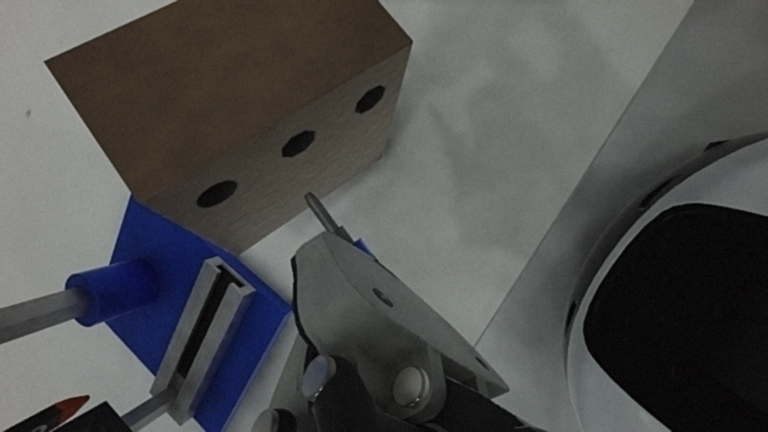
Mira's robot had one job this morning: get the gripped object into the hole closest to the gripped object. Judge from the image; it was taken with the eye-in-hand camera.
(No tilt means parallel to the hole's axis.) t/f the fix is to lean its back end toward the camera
true

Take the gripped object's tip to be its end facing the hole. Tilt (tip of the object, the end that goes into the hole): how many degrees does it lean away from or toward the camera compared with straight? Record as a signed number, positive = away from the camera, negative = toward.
-10°

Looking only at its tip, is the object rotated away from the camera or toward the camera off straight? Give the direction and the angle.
Toward the camera, 10°

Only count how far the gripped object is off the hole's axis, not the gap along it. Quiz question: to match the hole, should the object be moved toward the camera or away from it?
Toward it

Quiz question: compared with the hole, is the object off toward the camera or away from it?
Away from it

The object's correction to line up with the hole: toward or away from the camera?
Toward

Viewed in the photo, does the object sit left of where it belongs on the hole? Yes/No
Yes
